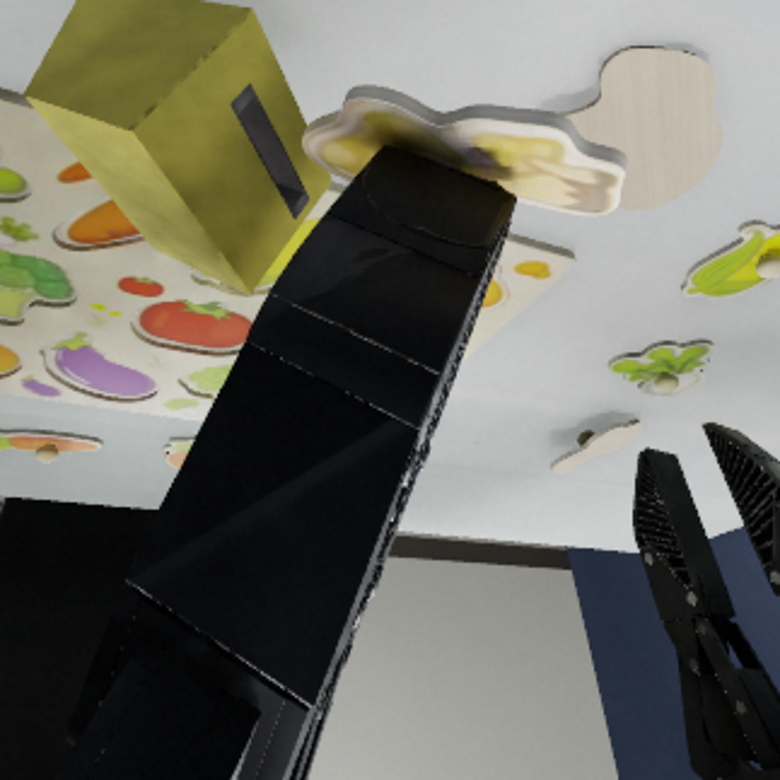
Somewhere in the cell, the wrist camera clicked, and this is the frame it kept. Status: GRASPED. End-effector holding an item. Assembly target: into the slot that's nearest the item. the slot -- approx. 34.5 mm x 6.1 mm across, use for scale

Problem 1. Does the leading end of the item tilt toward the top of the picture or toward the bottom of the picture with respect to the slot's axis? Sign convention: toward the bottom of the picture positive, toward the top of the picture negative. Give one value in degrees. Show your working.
Leading end at (319, 160)
50 mm back along its center line: (521, 159)
If it were straight, that would be at (531, 223)
The difference has a component of 56.4 px toward the top of the picture
At about 5.57 px/mm, that's 56.4 / 5.57 = 10.1 mm
Its rear end leans asin(10.1 / 50) = 12° that way, so its leading end points toward the bottom of the picture
Final answer: +12
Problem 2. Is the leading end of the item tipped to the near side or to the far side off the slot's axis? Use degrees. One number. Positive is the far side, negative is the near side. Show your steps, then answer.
If it were straight, the item would be seen about 55° from end-on
It's seen about 45° from end-on
Its rear end leans 55 - 45 = 10° to the near side, so its leading end points to the far side
Final answer: +10
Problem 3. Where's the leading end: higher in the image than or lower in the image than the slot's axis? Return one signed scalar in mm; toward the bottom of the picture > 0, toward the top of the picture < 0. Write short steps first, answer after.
Leading end at (319, 160), slot at (274, 156)
Gap along the axis ≈ 13.5 mm
Pushed straight in, it lands at (275, 146)
Its miss has a component of 9.5 px toward the top of the picture
Scale that way ≈ 4.22 px/mm
Offset = 9.5 / 4.22 = 2.3 mm
Final answer: -2.3
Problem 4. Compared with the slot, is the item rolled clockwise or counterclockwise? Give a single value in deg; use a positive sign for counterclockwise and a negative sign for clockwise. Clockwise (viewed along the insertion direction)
+16
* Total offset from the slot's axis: 2.4 mm
